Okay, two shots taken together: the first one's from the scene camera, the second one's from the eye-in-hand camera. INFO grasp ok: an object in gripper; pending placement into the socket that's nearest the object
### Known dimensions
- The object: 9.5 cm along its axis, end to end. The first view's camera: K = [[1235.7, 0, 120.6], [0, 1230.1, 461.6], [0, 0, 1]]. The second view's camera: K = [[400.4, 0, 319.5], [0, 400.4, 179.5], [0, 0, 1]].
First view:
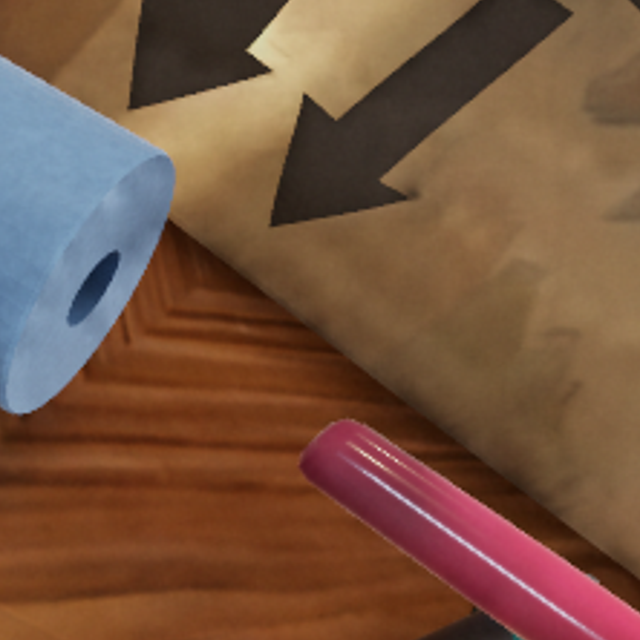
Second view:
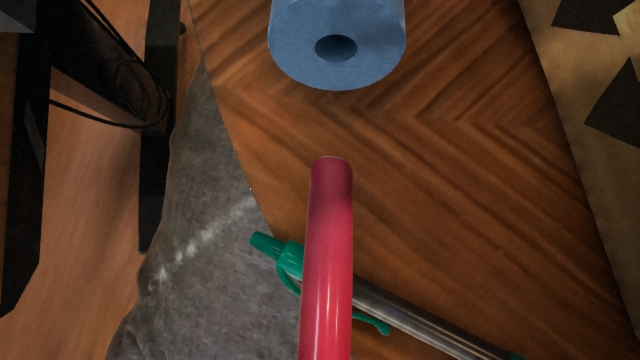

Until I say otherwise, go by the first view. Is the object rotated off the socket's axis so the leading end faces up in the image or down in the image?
up
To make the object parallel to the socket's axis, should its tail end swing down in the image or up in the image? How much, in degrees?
up, 3.8°
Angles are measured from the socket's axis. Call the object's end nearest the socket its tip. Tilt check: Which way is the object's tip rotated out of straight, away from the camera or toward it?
The tip is rotated 2.7° toward the camera.
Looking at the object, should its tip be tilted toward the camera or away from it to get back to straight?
away
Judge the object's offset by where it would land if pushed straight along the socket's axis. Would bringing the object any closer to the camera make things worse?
No
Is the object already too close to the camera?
No
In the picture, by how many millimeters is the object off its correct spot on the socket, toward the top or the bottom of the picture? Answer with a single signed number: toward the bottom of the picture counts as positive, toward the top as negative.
+1.7 mm
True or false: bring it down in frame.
False
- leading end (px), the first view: (311, 438)
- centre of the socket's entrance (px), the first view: (93, 288)
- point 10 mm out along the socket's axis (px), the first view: (165, 332)
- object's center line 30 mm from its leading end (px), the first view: (533, 596)
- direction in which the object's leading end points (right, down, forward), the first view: [-0.80, -0.59, 0.12]
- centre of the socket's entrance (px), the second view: (335, 48)
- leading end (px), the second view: (332, 158)
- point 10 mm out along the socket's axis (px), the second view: (334, 80)
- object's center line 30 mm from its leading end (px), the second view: (325, 293)
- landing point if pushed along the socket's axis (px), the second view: (336, 55)
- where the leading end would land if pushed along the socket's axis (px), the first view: (89, 302)
